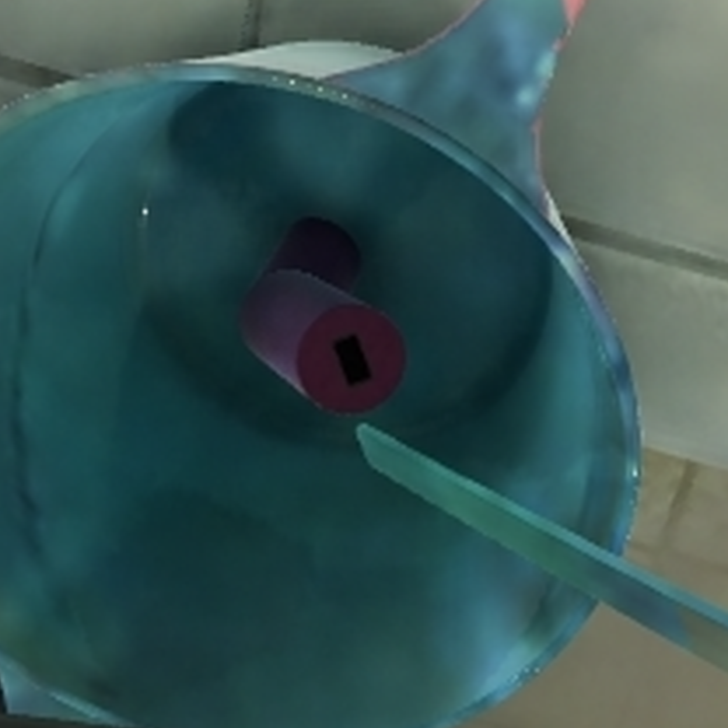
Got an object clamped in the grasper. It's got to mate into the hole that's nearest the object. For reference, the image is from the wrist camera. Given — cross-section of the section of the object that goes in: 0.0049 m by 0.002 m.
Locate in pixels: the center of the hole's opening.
(352, 360)
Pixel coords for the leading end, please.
(366, 443)
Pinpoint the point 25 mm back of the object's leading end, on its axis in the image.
(465, 494)
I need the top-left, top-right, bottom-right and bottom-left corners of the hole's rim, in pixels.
(333, 343), (355, 334), (371, 376), (349, 386)
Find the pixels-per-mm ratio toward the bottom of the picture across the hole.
7.9
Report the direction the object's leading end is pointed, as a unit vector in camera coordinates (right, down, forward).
[-0.53, -0.11, 0.84]
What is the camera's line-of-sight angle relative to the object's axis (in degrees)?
24
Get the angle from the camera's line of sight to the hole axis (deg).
18
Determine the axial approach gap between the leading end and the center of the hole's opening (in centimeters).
3.05
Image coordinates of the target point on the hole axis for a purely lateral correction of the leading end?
(426, 408)
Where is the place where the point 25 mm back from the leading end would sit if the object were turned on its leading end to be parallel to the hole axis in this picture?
(439, 502)
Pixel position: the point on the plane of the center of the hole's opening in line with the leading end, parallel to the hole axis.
(300, 390)
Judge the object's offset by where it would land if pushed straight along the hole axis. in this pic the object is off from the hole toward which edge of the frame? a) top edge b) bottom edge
b
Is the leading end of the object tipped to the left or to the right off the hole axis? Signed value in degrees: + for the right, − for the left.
-6
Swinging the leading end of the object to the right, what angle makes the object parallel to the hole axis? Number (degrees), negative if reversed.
6
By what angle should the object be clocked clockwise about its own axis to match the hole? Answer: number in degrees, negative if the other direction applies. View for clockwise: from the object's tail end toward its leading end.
1
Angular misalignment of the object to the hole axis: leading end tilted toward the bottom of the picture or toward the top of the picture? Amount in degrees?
1° down
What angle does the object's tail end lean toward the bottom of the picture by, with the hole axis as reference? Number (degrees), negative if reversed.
-1
